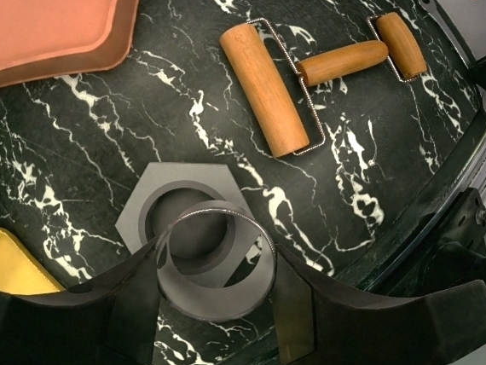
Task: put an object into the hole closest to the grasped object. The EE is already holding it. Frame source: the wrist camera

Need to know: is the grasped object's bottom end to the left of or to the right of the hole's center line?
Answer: Right
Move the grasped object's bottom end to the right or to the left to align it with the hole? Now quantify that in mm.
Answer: Left, 21 mm
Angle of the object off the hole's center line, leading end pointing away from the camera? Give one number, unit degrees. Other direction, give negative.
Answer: 0.3
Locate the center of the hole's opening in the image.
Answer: (185, 230)
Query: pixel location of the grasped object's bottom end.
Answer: (215, 247)
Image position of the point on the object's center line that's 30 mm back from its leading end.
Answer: (215, 266)
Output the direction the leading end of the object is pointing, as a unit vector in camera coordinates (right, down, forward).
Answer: [-0.01, -0.14, 0.99]
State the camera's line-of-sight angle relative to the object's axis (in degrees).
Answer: 18.9°
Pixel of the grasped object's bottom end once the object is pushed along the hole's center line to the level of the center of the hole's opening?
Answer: (215, 234)
